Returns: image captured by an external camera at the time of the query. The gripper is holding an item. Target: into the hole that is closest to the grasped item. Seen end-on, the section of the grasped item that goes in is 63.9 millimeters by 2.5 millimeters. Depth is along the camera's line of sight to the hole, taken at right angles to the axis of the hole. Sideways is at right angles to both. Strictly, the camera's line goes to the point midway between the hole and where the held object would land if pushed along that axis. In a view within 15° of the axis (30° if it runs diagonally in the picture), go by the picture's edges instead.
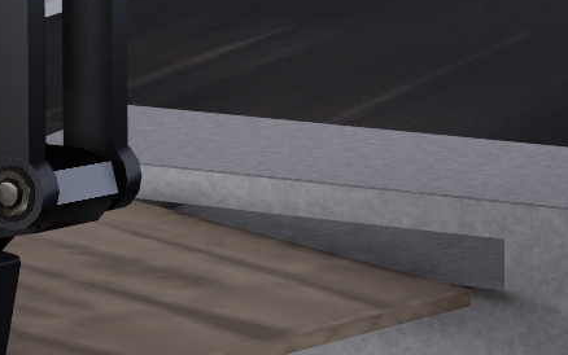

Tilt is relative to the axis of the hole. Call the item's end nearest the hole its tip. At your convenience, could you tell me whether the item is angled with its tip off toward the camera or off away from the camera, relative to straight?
Away

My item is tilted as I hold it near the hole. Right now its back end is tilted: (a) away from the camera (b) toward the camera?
b

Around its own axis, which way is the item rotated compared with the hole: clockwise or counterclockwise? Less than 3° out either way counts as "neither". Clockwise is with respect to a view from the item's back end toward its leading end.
Clockwise

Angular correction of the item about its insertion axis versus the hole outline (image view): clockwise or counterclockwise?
counterclockwise

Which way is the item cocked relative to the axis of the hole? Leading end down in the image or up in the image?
Down

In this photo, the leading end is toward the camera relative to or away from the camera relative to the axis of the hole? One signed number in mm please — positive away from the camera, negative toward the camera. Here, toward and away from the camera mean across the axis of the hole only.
-0.5

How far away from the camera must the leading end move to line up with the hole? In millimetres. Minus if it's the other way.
0.5
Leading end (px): [280, 247]
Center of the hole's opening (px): [295, 240]
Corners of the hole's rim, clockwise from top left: [98, 194], [504, 239], [504, 290], [99, 242]
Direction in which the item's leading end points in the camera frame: [0.45, -0.04, 0.89]
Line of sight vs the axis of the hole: 30.9°
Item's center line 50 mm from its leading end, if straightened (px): [111, 332]
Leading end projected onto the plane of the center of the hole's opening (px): [297, 238]
